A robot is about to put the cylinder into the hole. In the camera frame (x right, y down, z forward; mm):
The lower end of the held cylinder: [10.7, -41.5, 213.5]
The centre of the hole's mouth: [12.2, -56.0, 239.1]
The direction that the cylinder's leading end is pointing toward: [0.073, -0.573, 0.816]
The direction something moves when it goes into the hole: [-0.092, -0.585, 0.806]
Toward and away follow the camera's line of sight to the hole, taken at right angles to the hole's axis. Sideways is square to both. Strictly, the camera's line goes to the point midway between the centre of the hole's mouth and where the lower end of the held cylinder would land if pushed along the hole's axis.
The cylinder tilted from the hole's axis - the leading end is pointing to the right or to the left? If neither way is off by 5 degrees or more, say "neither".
Right

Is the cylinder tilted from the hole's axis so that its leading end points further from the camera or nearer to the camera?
Further

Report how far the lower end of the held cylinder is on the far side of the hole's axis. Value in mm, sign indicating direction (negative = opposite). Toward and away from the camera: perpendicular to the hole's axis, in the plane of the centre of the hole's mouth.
-4.4

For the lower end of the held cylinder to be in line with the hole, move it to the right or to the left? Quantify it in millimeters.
3.0 mm right
